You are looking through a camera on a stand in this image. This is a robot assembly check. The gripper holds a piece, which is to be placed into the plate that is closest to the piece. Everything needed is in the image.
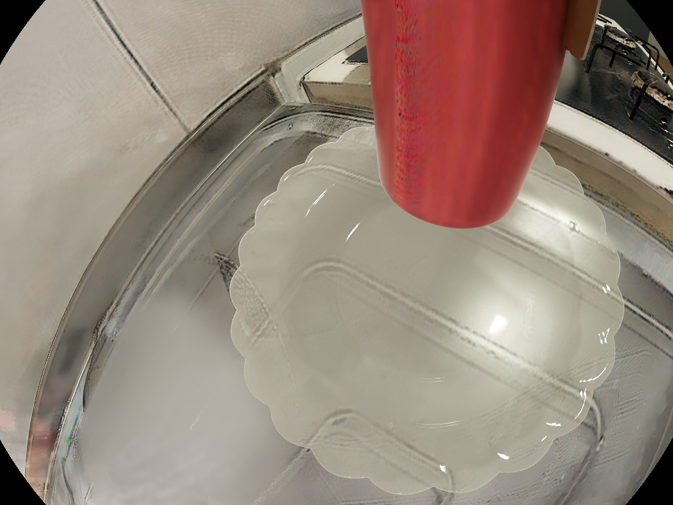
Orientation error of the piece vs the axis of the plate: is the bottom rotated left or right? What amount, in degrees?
left, 5°
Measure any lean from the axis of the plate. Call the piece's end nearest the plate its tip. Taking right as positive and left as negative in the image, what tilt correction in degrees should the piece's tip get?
5°
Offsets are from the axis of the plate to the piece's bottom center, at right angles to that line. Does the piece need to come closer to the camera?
Yes.
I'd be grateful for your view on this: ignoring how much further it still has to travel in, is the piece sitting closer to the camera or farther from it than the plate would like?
farther
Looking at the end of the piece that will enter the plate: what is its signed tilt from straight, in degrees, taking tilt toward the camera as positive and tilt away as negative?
9°
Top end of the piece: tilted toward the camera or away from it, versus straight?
Away
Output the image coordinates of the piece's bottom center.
[447, 176]
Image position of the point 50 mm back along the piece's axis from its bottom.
[460, 86]
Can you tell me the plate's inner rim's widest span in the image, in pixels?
371 px
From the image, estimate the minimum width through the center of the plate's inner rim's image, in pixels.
355 px
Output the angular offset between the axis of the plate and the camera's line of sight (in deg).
27°
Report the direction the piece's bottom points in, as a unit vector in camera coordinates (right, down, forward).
[0.15, 0.58, 0.80]
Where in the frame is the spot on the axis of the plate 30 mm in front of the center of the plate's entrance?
[434, 213]
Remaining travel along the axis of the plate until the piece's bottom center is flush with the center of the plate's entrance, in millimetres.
7 mm
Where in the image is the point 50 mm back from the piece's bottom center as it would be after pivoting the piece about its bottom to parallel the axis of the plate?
[450, 93]
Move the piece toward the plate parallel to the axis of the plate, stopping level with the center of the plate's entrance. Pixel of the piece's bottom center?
[447, 186]
